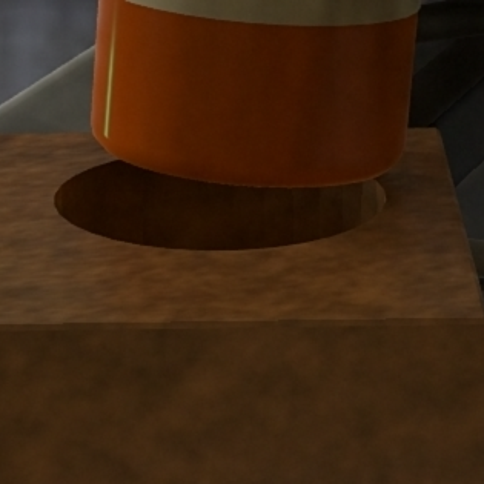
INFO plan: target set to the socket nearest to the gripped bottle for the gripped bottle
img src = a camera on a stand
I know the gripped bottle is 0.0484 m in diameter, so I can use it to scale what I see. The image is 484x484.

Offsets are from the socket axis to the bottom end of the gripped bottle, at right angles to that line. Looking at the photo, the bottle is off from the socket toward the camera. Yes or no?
No

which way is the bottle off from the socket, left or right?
right

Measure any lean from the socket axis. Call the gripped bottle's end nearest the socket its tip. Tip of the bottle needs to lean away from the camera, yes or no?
Yes

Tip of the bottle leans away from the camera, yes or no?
No

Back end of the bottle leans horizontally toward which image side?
Right

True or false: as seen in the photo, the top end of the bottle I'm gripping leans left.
False

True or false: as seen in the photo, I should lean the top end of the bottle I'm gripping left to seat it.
True
